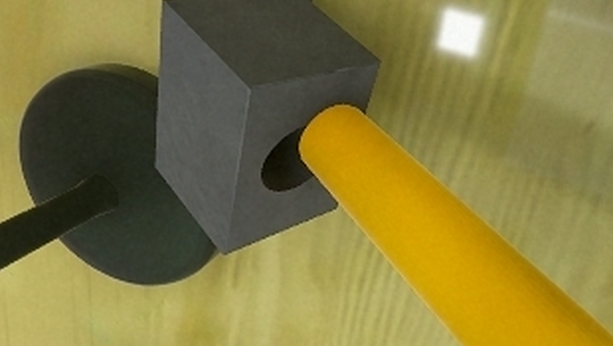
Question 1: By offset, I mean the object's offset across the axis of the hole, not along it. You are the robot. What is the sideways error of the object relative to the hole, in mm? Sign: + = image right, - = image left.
+12.7 mm

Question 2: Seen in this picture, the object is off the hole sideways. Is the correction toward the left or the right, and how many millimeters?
Toward the left, 12.7 mm

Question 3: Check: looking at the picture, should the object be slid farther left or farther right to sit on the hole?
Farther left
